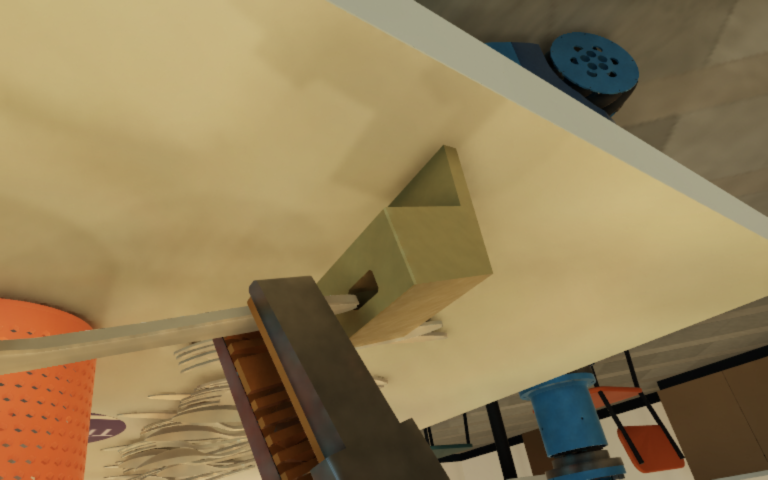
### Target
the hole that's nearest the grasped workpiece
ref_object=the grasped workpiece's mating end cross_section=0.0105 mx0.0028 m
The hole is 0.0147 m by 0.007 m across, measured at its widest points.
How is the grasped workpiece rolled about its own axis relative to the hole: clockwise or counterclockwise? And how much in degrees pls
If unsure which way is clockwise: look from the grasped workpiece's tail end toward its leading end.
2° counterclockwise
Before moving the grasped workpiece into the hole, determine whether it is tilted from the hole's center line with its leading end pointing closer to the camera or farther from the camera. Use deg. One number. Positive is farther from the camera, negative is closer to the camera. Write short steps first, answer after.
If it were straight, the grasped workpiece would be seen about 57° from end-on
It's seen about 45° from end-on
Its tail end leans 57 - 45 = 12° closer to the camera, so its leading end points farther from the camera
Answer: 12
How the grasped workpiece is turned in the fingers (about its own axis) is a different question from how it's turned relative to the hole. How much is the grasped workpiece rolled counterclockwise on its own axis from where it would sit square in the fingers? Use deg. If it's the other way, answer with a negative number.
-6
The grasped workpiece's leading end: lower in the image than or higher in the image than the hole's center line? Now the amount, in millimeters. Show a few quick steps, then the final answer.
Leading end at (356, 302), hole at (362, 291)
Gap along the axis ≈ 2.2 mm
Pushed straight in, it lands at (362, 301)
Its miss has a component of 9.9 px down in the image
Scale that way ≈ 3.55 px/mm
Offset = 9.9 / 3.55 = 2.8 mm
Answer: 2.8 mm lower
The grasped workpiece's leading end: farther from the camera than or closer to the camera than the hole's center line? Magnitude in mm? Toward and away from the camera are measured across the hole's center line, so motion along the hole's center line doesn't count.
0.7 mm farther
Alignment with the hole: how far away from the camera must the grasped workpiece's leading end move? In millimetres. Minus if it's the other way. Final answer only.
-0.7
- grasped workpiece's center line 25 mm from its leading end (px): (284, 313)
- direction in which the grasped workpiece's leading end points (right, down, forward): [0.66, -0.02, 0.75]
